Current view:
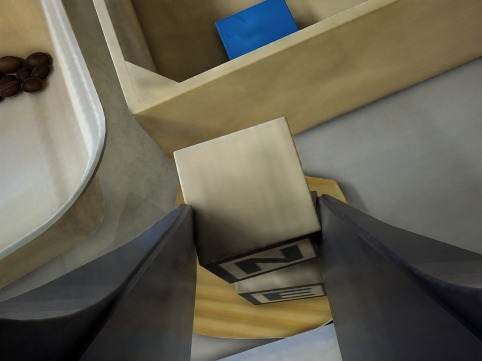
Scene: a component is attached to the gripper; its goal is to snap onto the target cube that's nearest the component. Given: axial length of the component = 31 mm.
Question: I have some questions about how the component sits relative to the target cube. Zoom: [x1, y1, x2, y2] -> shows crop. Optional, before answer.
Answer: [130, 121, 370, 361]
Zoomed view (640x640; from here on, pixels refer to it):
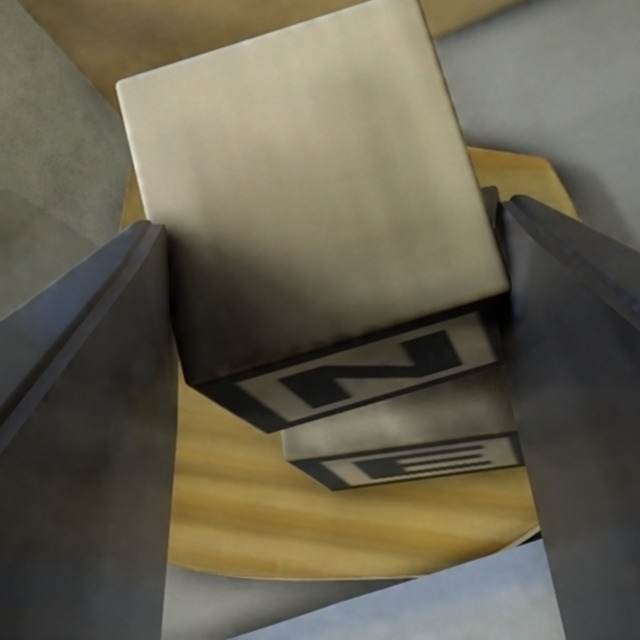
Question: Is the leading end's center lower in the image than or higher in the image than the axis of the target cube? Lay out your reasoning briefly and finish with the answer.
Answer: Leading end at [359, 265], target cube at [391, 320]
Gap along the axis ≈ 15.6 mm
Pushed straight on, it lands at [380, 298]
Its miss has a component of 22.9 px up in the image
Scale that way ≈ 8.43 px/mm
Offset = 22.9 / 8.43 = 2.7 mm
=> Higher
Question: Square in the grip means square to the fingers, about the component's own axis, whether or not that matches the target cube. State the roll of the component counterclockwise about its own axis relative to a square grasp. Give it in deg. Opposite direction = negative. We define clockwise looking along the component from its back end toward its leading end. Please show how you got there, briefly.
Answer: Across its leading end, its midline runs from [231, 304] to [489, 225]
Square in the fingers, that would run from [227, 279] to [495, 250]
So it's rolled about 11° counterclockwise
=> 11
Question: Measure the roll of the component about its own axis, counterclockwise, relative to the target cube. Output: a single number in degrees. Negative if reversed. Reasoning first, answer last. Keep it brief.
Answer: Across its leading end, its midline runs from [231, 304] to [489, 225]
Matched to the target cube, that would run from [227, 285] to [494, 244]
So it's rolled about 8° counterclockwise
=> 8
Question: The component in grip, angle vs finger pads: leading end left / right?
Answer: Right
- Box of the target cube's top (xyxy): [256, 182, 537, 463]
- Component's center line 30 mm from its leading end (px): [308, 180]
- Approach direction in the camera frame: [0.20, 0.31, 0.93]
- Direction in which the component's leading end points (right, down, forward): [0.19, 0.32, 0.93]
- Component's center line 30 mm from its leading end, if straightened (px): [306, 181]
